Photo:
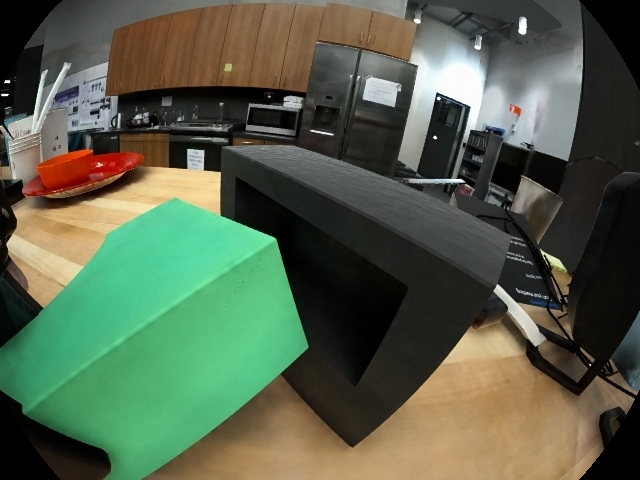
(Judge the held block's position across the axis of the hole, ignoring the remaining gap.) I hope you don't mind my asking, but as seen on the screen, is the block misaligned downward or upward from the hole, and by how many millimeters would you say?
Upward, 9.9 mm

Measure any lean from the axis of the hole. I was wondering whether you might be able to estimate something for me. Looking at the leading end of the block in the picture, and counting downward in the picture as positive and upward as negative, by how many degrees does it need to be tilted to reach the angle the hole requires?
+15°

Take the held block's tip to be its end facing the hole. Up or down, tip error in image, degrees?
Up 15°

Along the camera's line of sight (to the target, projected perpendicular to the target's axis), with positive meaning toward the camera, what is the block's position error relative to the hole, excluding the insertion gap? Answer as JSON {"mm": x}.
{"mm": -11.8}

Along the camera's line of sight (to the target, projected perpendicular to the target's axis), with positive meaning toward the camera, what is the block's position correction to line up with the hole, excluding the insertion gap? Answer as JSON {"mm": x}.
{"mm": 11.8}
